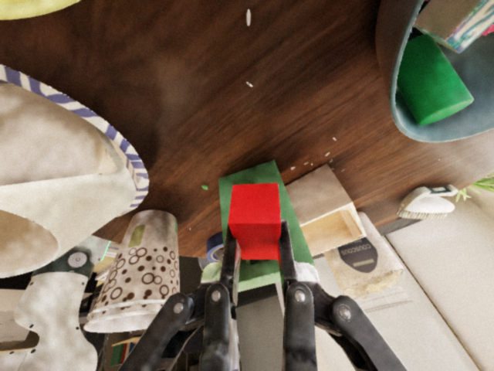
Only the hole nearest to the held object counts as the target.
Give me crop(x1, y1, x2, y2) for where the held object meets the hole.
crop(180, 180, 300, 300)
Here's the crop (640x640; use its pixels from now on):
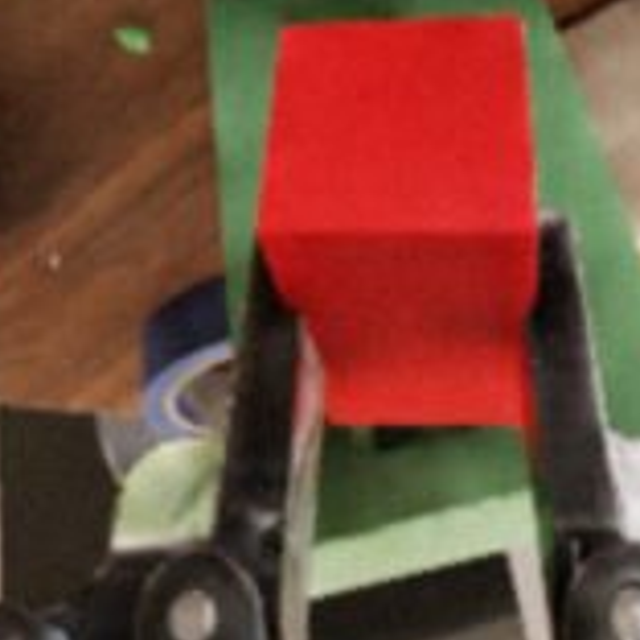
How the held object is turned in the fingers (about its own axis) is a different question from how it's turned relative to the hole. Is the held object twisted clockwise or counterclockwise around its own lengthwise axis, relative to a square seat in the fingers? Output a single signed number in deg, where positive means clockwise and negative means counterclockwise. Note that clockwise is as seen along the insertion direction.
0.8
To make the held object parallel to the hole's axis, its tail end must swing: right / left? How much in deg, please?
left, 10.8°
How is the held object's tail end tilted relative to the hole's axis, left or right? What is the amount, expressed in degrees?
right, 10.8°
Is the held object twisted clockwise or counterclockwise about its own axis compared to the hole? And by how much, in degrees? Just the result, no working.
clockwise, 11.6°
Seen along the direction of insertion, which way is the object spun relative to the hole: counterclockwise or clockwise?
It's spun clockwise.
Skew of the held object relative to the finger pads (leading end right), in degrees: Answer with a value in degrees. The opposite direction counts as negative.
0.0
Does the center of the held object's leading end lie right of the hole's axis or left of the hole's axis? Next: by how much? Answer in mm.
right, 0.6 mm
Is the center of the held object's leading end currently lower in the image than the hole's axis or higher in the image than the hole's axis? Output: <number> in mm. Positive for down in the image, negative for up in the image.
4.3
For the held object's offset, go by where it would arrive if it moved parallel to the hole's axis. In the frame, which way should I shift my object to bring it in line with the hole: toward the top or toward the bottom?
top
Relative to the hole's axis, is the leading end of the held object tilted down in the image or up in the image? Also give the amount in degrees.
down, 1.3°
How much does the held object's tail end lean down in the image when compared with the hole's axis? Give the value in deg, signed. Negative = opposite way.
-1.3
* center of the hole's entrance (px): (436, 328)
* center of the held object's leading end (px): (427, 332)
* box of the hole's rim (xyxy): [326, 210, 566, 459]
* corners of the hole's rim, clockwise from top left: (326, 265), (509, 210), (566, 402), (355, 459)
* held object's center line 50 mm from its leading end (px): (404, 160)
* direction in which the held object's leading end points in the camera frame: [0.11, 0.64, 0.76]
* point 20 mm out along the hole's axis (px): (405, 279)
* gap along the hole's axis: 9.4 mm
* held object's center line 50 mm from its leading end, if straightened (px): (325, 177)
